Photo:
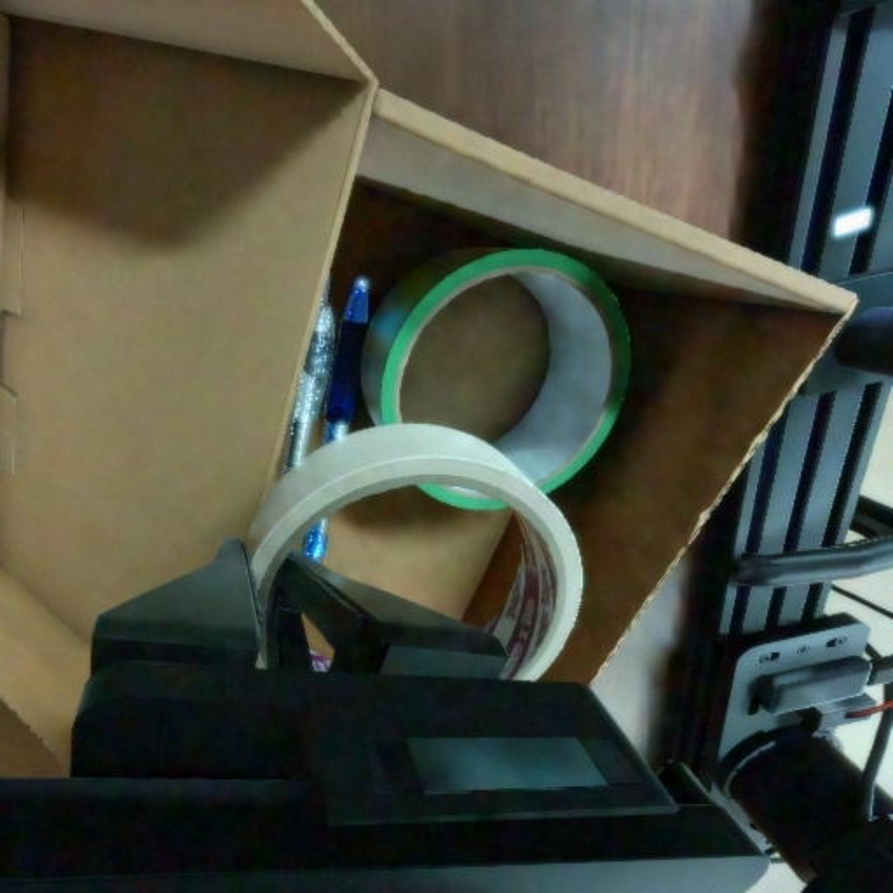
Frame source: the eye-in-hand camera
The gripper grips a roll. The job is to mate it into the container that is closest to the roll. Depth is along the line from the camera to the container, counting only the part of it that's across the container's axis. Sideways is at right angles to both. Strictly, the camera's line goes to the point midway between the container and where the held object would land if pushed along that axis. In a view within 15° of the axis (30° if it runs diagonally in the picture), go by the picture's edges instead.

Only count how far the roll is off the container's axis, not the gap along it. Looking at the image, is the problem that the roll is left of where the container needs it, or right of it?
It's left of it.

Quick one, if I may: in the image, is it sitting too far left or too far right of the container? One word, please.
left
